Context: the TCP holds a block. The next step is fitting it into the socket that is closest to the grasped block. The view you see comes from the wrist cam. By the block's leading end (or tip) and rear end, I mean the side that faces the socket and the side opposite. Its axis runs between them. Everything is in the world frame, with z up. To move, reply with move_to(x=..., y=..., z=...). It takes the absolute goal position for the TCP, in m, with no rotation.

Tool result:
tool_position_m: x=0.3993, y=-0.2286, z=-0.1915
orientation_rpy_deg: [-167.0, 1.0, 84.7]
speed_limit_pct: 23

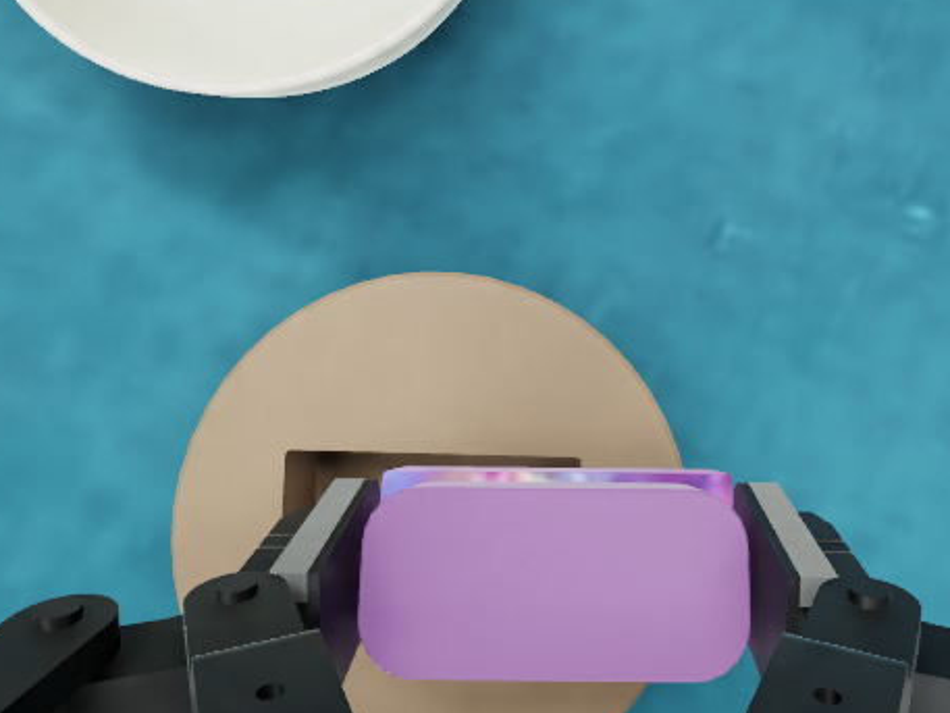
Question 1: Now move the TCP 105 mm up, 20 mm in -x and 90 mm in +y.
move_to(x=0.3793, y=-0.1386, z=-0.0865)
